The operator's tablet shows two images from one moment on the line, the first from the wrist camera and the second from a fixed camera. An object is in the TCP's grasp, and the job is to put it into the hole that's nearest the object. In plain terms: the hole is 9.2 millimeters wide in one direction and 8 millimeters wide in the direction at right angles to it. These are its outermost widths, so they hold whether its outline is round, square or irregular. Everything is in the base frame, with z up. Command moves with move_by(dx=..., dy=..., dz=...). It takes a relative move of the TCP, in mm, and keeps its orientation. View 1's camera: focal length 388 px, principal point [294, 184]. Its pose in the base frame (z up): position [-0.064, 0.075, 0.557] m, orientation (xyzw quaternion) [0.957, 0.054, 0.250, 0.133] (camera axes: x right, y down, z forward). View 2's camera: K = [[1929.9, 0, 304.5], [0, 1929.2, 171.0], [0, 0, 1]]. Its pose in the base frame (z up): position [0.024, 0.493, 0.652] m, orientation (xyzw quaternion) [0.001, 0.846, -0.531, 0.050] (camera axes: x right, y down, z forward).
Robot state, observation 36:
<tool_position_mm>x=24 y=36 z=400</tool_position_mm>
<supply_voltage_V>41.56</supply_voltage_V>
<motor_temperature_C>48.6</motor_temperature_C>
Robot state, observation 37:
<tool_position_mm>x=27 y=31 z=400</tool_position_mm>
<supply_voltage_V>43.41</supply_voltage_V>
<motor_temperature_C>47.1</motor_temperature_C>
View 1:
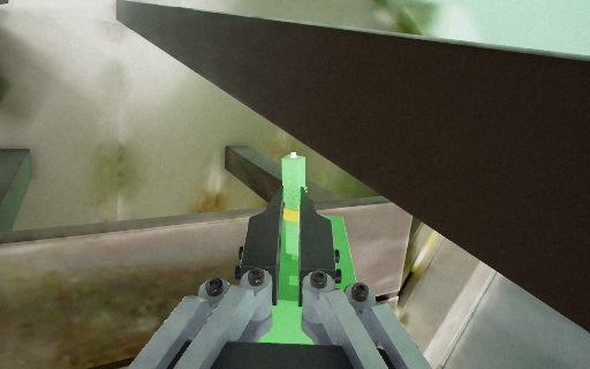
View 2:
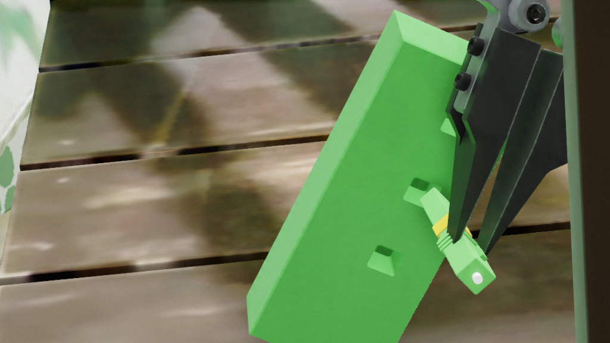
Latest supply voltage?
43.41 V
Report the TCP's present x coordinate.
27 mm
